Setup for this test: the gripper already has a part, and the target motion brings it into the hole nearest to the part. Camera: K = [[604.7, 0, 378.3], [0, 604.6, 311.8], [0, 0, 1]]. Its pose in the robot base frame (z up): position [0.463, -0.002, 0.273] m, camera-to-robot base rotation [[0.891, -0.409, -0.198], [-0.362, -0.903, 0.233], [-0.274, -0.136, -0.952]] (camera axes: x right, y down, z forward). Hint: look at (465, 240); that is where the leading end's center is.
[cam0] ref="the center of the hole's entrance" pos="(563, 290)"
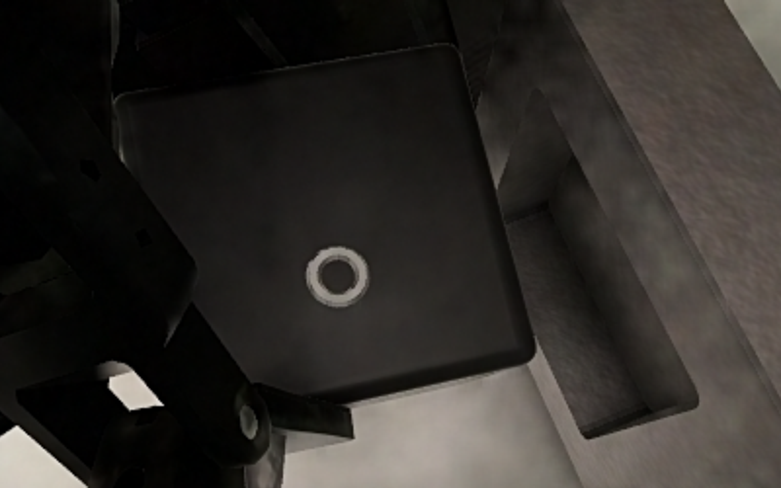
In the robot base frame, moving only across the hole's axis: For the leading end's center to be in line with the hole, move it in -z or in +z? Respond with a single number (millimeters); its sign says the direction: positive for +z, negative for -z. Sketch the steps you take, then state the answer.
Move down in the image ≈ 21.6 mm, along [-0.07, -0.97, -0.22]
Move away from the camera ≈ -8.4 mm, along [-0.29, 0.23, -0.93]
z: 21.6 × -0.22 + -8.4 × -0.93 = 3.1 mm
=> 3.1

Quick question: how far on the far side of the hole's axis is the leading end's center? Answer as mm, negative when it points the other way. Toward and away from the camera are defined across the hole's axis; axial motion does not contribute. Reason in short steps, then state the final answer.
Leading end at (465, 240), hole at (563, 290)
Gap along the axis ≈ 17.6 mm
Pushed straight in, it lands at (524, 219)
Its miss has a component of 12.0 px away from the camera
Scale that way ≈ 1.42 px/mm
Offset = 12.0 / 1.42 = 8.5 mm
=> 8.5

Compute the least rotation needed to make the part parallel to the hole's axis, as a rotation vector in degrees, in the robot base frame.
[2, -3, 7]

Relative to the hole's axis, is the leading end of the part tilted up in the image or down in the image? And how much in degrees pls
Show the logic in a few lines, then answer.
Leading end at (465, 240)
50 mm back along its center line: (283, 278)
If it were straight, that would be at (291, 305)
The difference has a component of 26.9 px up in the image
At about 3.79 px/mm, that's 26.9 / 3.79 = 7.1 mm
Its rear end leans asin(7.1 / 50) = 8° that way, so its leading end points down in the image
=> Down, 8°

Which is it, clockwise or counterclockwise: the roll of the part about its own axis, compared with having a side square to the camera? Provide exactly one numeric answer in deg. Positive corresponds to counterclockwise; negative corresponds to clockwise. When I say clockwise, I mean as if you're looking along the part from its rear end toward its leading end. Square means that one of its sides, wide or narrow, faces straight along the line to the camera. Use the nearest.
12

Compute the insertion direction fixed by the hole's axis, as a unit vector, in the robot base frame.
[0.95, 0.00, -0.30]

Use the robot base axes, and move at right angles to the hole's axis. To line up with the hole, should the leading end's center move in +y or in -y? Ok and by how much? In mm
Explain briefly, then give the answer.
Move down in the image ≈ 21.6 mm, along [-0.07, -0.97, -0.22]
Move away from the camera ≈ -8.4 mm, along [-0.29, 0.23, -0.93]
y: 21.6 × -0.97 + -8.4 × 0.23 = -22.9 mm
=> -y, 22.9 mm

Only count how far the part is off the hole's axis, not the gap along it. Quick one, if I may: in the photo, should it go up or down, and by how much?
Down, 21.6 mm

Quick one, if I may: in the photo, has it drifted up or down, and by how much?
Up, 21.6 mm

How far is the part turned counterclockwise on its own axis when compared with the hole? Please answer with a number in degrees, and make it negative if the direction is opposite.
-8

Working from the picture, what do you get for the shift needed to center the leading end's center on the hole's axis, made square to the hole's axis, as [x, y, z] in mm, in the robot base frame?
[1.0, -23.0, 3.1]

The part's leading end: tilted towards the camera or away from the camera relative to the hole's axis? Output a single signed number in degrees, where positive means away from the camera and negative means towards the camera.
1

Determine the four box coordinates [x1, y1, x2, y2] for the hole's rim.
[480, 82, 712, 439]

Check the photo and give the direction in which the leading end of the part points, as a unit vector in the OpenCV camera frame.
[0.97, -0.21, 0.12]

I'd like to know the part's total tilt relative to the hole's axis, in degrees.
8°
